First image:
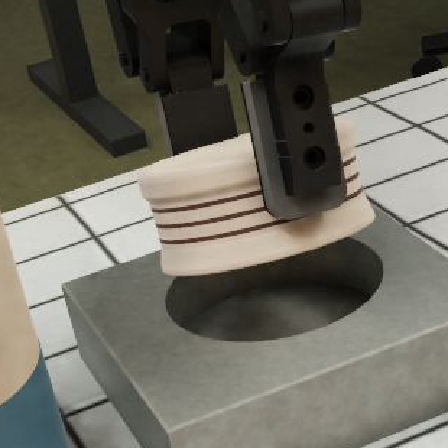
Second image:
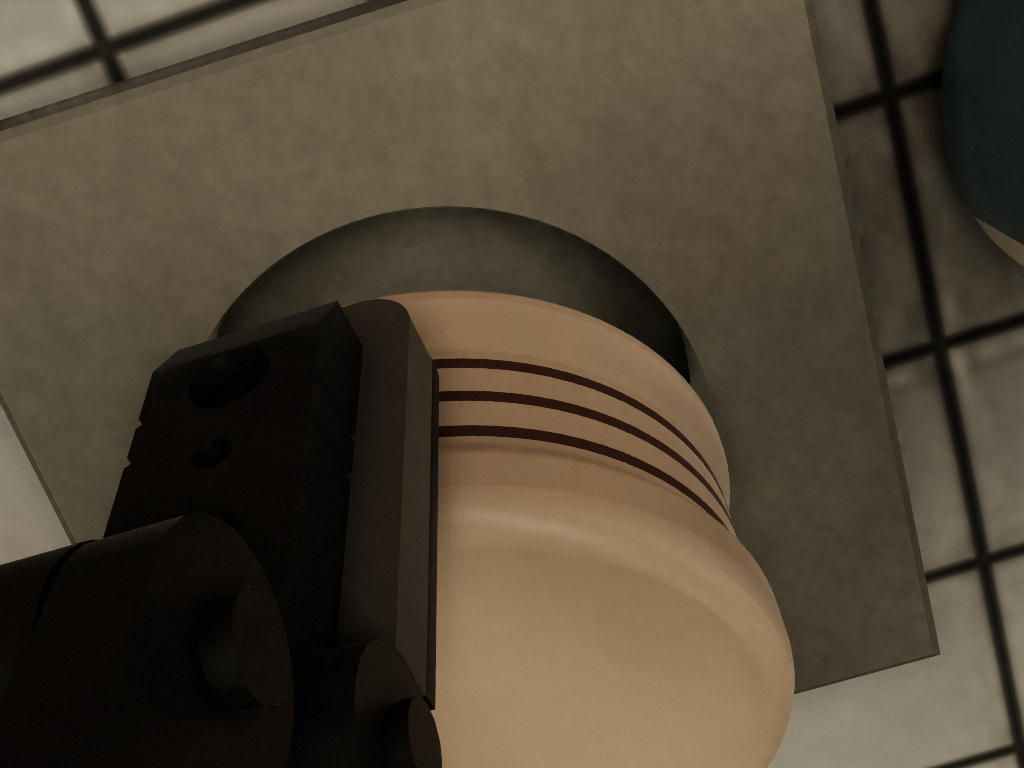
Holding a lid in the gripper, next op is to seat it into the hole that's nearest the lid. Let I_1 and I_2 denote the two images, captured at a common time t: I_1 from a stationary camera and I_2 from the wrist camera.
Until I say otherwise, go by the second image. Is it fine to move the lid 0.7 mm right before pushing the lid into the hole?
Not yet. Tilt the lid's back end 4 deg left and 18 deg toward the camera, pivoting on its leading end. Then make that move, and push it straight in.
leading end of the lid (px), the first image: [268, 243]
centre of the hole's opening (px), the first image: [273, 282]
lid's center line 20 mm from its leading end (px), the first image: [251, 178]
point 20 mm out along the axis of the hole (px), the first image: [262, 223]
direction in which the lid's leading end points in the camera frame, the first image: [0.25, 0.95, 0.20]
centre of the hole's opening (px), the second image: [450, 470]
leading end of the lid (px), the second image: [443, 523]
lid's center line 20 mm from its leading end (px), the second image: [453, 667]
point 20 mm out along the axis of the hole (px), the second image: [449, 551]
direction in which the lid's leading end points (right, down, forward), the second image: [-0.10, -0.63, 0.77]
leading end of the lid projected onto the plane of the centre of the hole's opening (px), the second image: [444, 472]
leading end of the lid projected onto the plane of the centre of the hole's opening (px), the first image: [275, 282]
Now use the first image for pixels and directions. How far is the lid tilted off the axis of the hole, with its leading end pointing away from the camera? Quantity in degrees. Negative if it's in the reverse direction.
-18
